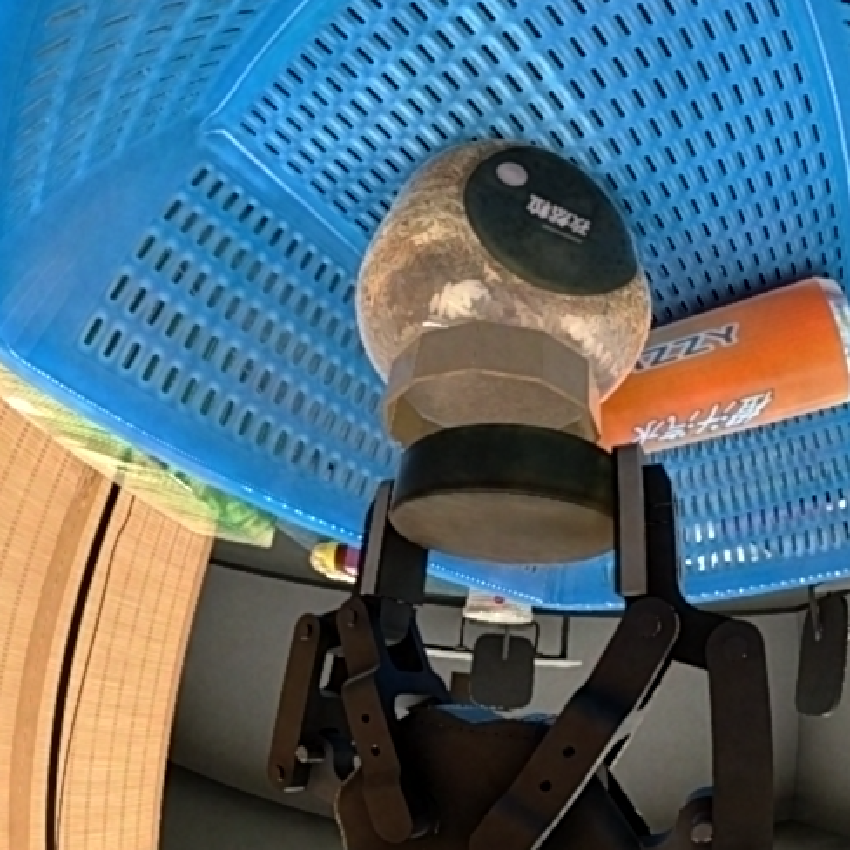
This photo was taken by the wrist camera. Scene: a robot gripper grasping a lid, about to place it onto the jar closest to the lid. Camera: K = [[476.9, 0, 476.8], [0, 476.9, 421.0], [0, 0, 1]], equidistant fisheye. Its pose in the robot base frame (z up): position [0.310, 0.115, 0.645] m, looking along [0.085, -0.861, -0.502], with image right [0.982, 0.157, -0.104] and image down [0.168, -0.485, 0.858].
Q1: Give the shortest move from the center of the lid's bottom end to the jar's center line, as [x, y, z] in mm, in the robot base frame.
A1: [-9.8, 13.3, 0.0]
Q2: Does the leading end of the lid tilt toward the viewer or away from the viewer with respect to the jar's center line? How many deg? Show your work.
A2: Leading end at (512, 479)
10 mm back along its center line: (509, 512)
If it were straight, that would be at (509, 512)
The difference has a component of 0.2 px toward the viewer
At about 1.2 px/mm, that's 0.2 / 1.2 = 0.2 mm
Its tail end leans asin(0.2 / 10) = 1° that way, so its leading end points away from the viewer
=> 1° away
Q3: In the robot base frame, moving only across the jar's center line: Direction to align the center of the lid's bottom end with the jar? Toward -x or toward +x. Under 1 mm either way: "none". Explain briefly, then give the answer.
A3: Move to the right ≈ -7.5 mm, along [0.99, 0.16, 0.00]
Move away from the viewer ≈ -14.7 mm, along [0.16, -0.99, 0.00]
x: -7.5 × 0.99 + -14.7 × 0.16 = -9.8 mm
=> -x
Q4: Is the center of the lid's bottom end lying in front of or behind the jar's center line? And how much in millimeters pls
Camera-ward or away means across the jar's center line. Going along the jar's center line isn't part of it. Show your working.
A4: Leading end at (512, 479), jar at (488, 435)
Gap along the axis ≈ 5.9 mm
Pushed straight on, it lands at (513, 461)
Its miss has a component of 23.9 px away from the viewer
Scale that way ≈ 1.63 px/mm
Offset = 23.9 / 1.63 = 14.7 mm
=> 14.7 mm behind
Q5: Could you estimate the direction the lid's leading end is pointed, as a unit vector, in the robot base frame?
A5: [0.00, -0.01, -1.00]
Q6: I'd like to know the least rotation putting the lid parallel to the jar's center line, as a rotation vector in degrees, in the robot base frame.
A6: [1, 0, 0]
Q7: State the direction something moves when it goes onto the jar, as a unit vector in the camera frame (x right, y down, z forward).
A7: [0.10, -0.86, 0.50]
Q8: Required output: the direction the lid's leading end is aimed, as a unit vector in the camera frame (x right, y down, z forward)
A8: [0.10, -0.85, 0.51]
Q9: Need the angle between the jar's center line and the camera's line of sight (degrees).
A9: 61
